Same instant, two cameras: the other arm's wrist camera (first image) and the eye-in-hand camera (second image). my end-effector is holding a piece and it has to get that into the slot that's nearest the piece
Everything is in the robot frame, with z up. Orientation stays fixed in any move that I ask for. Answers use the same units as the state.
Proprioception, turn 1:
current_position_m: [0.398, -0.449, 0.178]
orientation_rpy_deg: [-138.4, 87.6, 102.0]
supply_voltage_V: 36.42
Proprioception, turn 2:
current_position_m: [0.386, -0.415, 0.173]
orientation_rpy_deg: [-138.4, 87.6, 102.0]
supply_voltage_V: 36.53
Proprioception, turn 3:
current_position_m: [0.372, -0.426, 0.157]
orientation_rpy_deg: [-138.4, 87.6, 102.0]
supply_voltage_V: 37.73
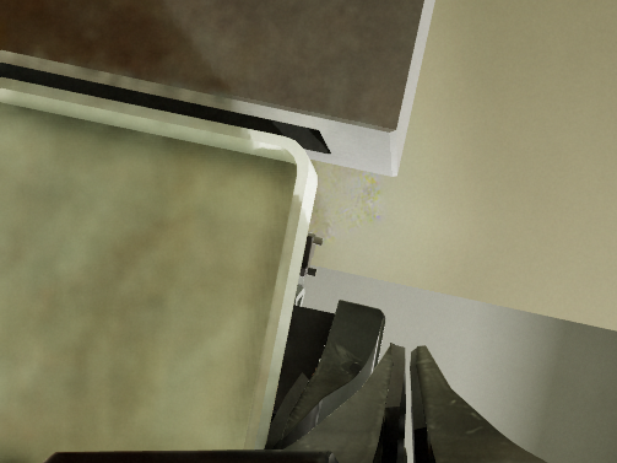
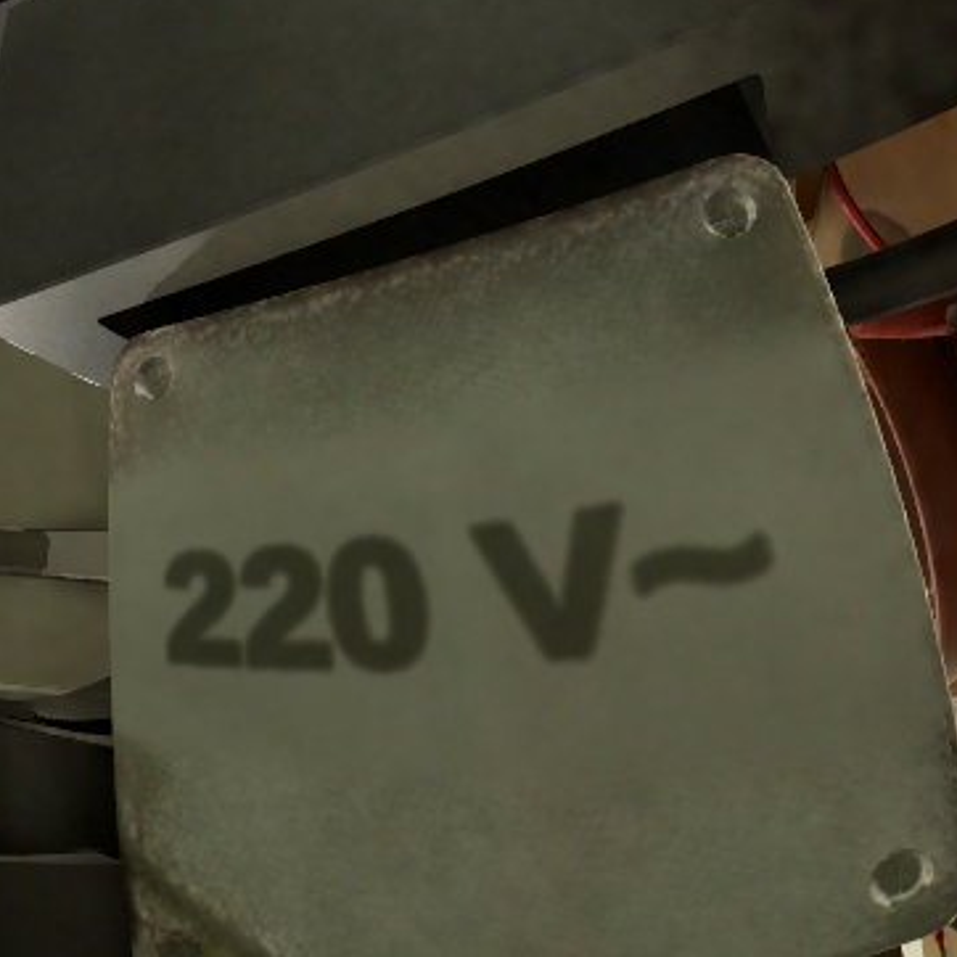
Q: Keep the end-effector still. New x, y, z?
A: [0.372, -0.426, 0.157]

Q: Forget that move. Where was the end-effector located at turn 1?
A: [0.398, -0.449, 0.178]

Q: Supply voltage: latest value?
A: 37.73 V
